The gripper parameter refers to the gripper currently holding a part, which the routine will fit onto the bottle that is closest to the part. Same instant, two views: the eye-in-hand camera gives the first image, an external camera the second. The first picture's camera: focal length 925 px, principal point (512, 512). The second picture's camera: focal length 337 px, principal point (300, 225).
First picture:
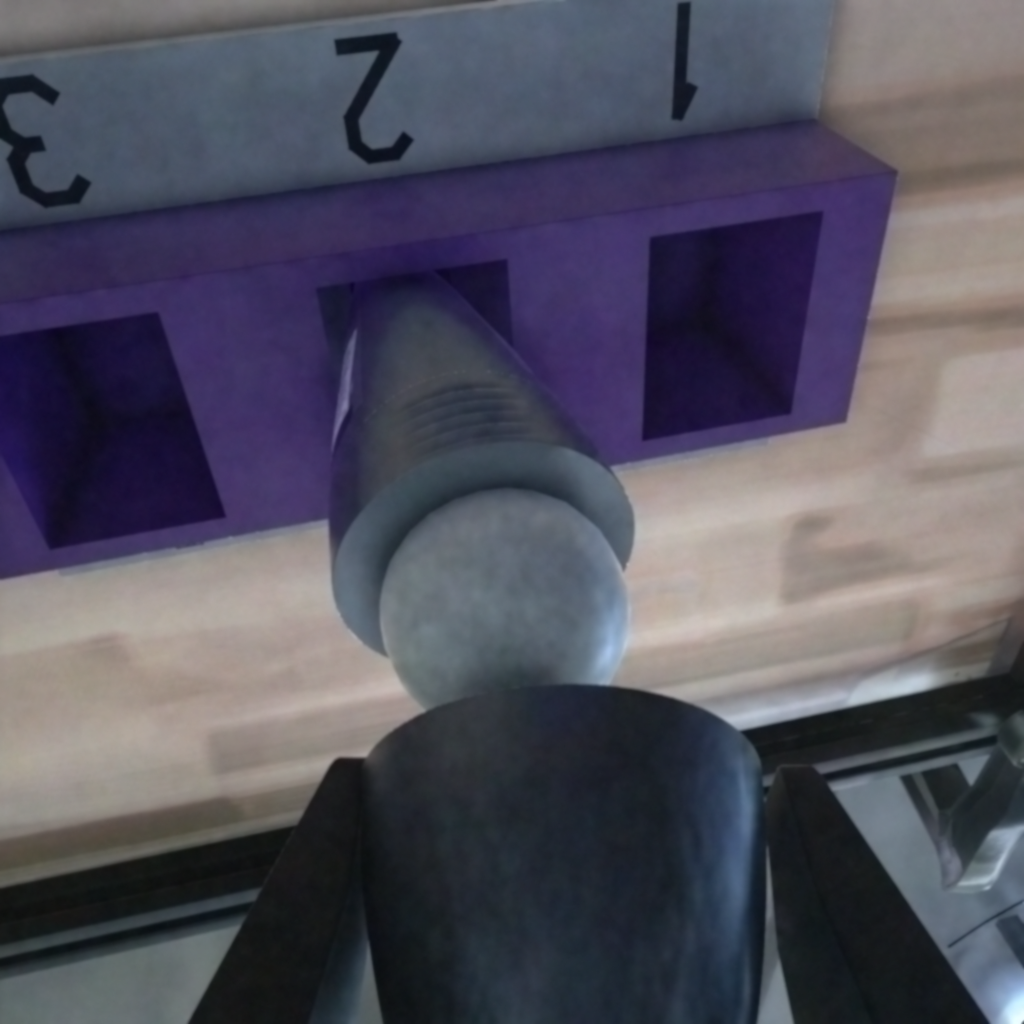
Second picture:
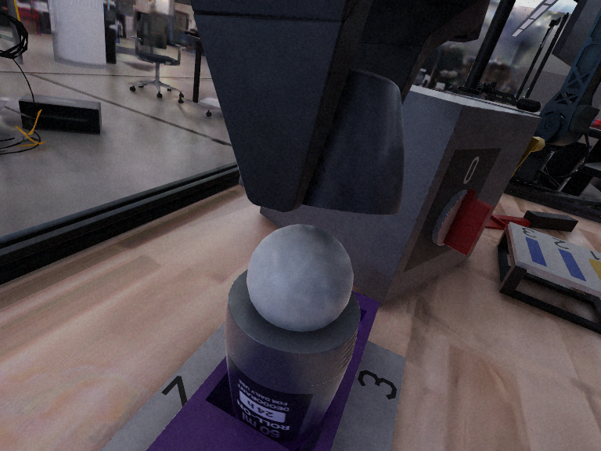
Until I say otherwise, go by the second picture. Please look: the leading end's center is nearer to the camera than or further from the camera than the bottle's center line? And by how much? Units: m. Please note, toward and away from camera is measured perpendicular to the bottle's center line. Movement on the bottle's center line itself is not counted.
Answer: further, 0.0003 m
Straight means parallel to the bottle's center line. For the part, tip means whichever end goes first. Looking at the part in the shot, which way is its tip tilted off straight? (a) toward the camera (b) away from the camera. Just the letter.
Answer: a
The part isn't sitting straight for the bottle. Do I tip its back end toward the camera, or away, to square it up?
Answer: Toward
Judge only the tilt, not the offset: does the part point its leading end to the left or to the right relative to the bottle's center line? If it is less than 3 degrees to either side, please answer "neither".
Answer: right
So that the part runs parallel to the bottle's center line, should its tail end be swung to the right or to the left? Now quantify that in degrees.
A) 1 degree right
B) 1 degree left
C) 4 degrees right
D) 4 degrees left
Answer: C
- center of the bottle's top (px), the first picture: (535, 707)
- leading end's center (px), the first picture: (559, 790)
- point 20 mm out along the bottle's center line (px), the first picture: (581, 852)
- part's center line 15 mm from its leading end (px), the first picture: (564, 927)
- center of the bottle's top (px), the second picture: (311, 232)
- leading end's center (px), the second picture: (318, 195)
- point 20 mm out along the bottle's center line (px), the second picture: (327, 168)
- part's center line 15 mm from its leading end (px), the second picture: (328, 141)
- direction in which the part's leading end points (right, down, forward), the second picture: [-0.17, 0.96, 0.21]
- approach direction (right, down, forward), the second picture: [-0.21, 0.87, 0.45]
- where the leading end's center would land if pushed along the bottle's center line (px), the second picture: (309, 231)
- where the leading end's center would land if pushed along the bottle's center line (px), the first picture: (534, 710)
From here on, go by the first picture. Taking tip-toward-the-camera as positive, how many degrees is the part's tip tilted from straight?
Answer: 6 degrees
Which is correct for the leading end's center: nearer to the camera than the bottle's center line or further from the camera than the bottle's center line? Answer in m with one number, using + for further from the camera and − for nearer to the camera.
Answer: 0.0006
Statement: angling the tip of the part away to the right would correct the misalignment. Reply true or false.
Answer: false
